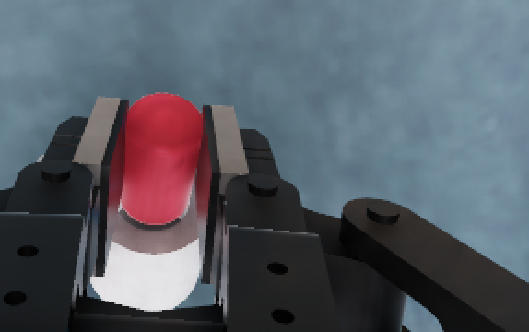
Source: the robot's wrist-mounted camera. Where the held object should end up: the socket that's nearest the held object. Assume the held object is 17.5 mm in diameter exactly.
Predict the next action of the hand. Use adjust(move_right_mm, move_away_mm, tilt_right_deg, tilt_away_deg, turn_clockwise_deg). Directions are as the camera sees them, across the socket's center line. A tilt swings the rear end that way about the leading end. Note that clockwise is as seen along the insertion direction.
adjust(-0.3, 0.1, 0, 0, 0)
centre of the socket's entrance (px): [152, 198]
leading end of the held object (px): [153, 196]
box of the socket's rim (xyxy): [114, 167, 188, 230]
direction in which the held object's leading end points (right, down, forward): [-0.12, 0.73, 0.68]
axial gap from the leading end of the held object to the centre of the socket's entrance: 1.1 mm
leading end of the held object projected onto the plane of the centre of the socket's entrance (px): [153, 198]
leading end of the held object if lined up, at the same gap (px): [152, 195]
